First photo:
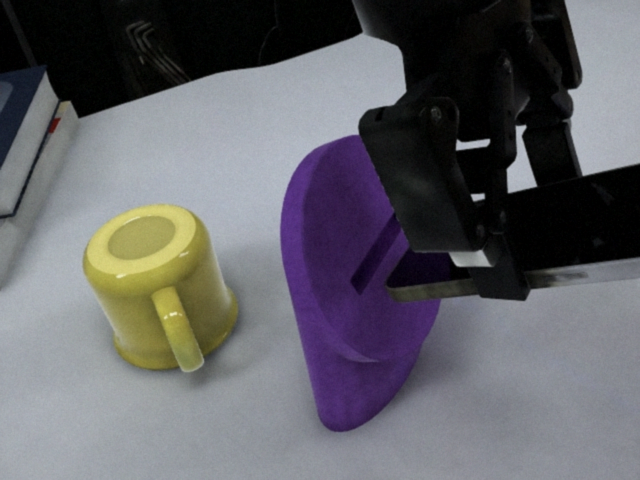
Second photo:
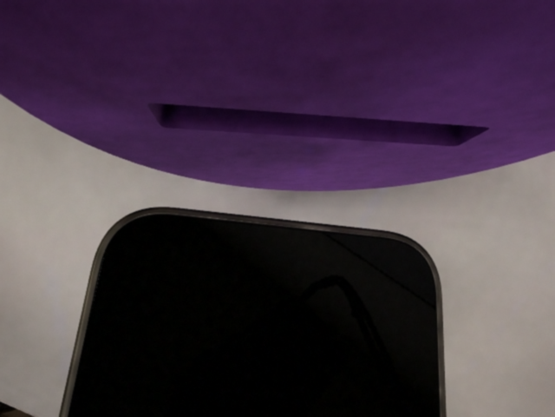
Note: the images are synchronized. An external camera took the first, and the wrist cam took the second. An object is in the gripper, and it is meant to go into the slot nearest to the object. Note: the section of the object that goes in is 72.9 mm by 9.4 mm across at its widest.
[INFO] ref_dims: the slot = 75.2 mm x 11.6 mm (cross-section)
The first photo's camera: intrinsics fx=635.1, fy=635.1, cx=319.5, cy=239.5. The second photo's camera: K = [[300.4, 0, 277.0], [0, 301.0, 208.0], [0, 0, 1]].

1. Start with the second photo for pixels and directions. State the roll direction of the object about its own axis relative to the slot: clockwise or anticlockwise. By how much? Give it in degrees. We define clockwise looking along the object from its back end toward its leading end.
2° clockwise
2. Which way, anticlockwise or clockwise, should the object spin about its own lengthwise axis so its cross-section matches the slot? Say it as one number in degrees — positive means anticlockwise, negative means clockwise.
2
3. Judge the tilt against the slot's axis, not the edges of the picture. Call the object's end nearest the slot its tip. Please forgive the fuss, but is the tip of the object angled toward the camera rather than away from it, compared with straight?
No
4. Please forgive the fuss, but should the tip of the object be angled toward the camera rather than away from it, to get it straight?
Yes
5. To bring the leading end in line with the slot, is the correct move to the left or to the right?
Right
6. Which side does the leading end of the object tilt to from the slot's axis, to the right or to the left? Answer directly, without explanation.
Right
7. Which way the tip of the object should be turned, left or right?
It should be turned to the left.
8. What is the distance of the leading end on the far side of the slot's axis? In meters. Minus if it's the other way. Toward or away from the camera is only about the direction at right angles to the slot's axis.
0.002
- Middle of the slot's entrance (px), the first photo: x=382, y=245
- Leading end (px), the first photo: x=410, y=254
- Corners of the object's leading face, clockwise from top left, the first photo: x=429, y=216, x=436, y=228, x=390, y=297, x=381, y=283
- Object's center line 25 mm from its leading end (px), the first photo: x=447, y=248
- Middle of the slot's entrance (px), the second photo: x=321, y=127
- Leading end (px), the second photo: x=280, y=221
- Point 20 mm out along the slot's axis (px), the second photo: x=322, y=212
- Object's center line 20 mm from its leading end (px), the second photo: x=273, y=313
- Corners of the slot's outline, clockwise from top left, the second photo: x=145, y=102, x=492, y=127, x=456, y=146, x=161, y=127
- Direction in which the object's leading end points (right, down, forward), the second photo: [0.09, -0.97, 0.22]
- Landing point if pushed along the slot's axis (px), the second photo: x=282, y=132
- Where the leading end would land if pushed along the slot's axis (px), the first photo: x=379, y=260
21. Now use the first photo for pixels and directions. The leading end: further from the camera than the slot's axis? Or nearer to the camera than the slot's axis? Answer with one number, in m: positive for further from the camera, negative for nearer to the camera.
-0.005
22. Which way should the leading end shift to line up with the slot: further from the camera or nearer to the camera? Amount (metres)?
0.005 m further
